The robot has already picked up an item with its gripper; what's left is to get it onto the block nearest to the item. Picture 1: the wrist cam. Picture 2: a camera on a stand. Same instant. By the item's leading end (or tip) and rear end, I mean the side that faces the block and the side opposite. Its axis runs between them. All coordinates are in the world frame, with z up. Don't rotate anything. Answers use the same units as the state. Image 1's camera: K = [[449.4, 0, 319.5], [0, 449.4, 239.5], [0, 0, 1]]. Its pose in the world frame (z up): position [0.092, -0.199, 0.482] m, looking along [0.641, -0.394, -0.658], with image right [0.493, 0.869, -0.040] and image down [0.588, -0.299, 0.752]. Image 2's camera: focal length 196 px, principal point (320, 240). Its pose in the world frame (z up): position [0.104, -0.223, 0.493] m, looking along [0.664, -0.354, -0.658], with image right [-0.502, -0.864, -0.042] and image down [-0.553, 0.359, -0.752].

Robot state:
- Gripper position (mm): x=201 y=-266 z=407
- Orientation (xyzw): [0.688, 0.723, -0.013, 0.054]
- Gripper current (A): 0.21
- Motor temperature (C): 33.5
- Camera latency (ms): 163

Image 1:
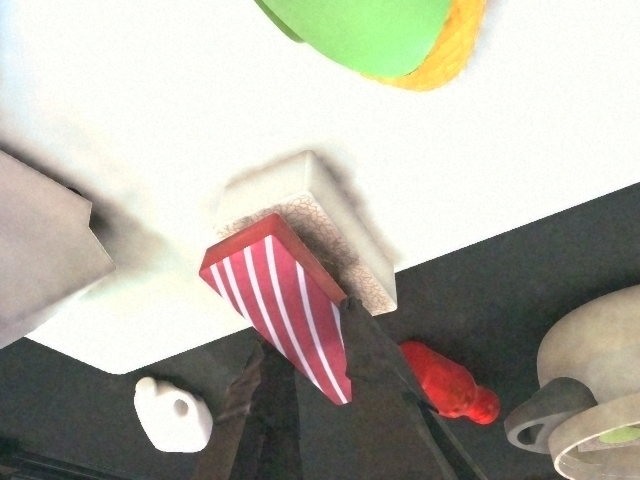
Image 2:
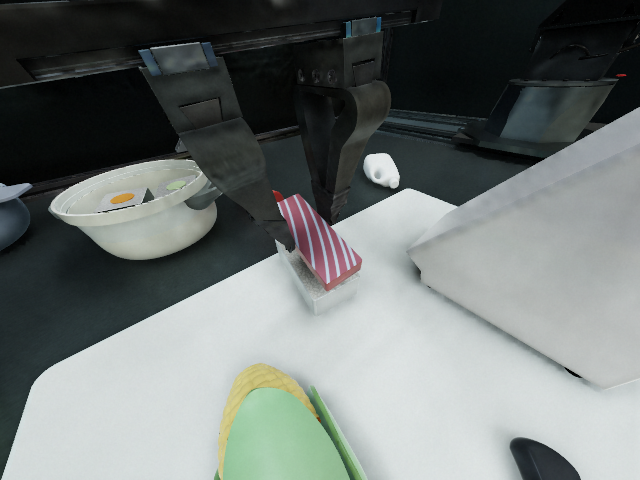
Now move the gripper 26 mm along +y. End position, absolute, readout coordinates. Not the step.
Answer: x=201 y=-240 z=407
